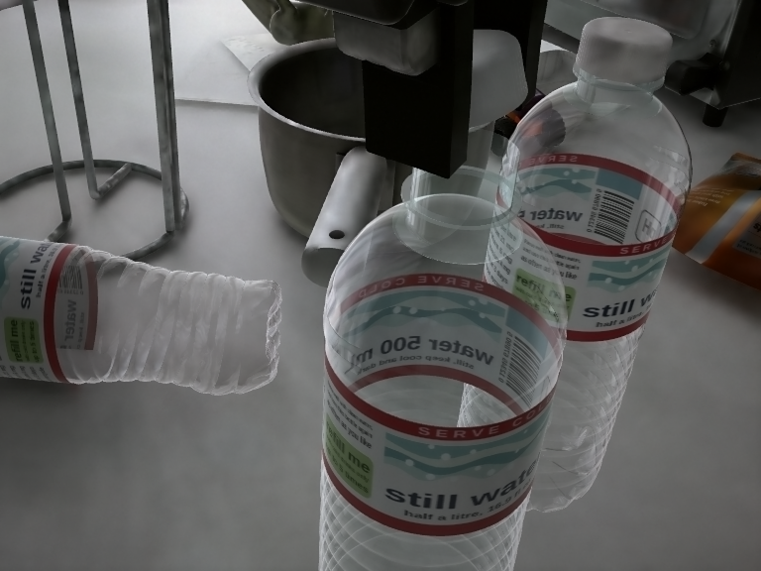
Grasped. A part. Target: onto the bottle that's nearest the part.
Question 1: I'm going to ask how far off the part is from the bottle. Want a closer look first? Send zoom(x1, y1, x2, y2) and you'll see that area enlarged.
zoom(350, 60, 570, 280)
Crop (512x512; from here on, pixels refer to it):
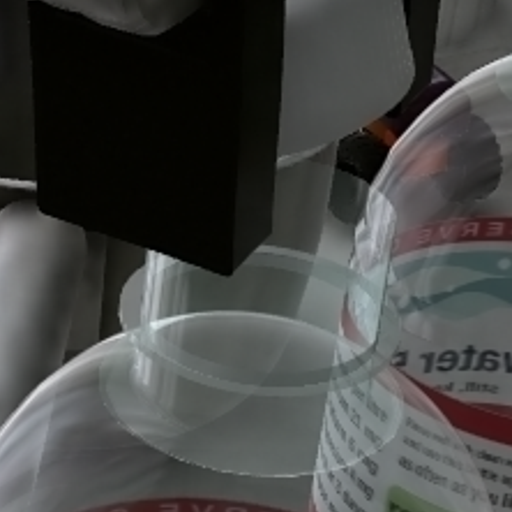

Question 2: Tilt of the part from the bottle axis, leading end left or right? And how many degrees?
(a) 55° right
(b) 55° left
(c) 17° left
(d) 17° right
d

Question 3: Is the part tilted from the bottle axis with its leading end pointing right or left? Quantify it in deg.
right, 17°

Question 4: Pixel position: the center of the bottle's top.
[261, 308]

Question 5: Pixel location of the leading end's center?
[266, 95]

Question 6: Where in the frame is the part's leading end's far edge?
[273, 36]

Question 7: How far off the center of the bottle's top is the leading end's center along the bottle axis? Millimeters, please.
23 mm

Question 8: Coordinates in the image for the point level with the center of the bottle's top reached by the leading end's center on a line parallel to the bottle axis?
[239, 306]
